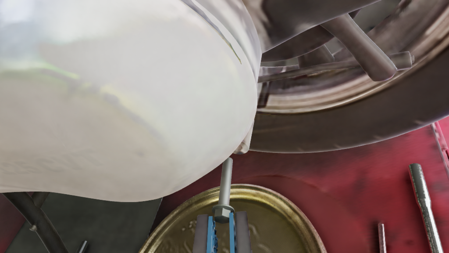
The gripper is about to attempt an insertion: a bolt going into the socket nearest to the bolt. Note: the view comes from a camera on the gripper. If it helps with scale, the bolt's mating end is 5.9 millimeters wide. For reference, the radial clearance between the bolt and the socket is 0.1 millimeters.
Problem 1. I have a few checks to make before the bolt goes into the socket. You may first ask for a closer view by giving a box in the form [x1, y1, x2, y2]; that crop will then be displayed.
[190, 120, 290, 220]
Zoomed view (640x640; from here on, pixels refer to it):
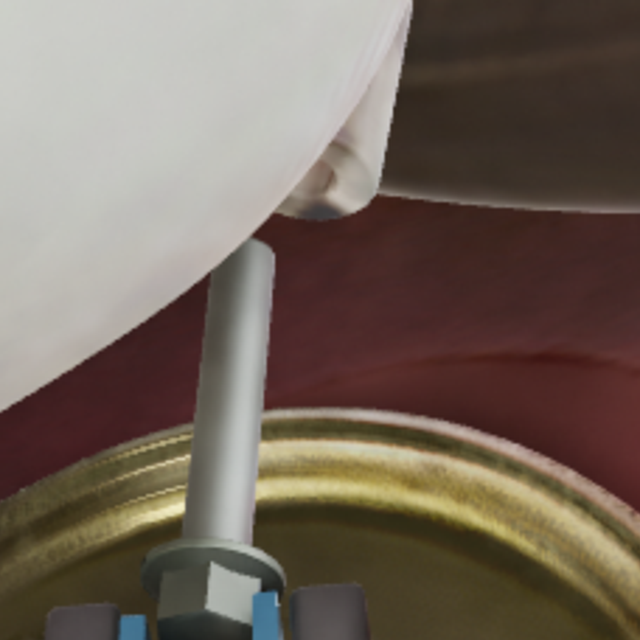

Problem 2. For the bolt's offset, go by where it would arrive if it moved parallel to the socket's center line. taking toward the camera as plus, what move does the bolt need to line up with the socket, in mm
-2 mm

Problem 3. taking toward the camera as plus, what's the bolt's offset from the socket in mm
+2 mm

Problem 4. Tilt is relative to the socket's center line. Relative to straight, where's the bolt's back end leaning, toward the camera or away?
It's leaning toward the camera.

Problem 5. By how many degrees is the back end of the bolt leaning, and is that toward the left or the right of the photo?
5.4°, toward the right.

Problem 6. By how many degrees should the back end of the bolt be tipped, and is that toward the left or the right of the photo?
5.4°, toward the left.

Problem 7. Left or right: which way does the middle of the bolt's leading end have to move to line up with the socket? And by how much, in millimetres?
Right, 4 mm

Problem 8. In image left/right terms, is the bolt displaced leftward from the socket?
Yes
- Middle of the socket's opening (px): (302, 177)
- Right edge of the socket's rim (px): (334, 184)
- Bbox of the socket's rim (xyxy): [270, 156, 334, 197]
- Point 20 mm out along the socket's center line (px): (268, 345)
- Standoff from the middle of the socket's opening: 12 mm
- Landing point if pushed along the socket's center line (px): (265, 156)
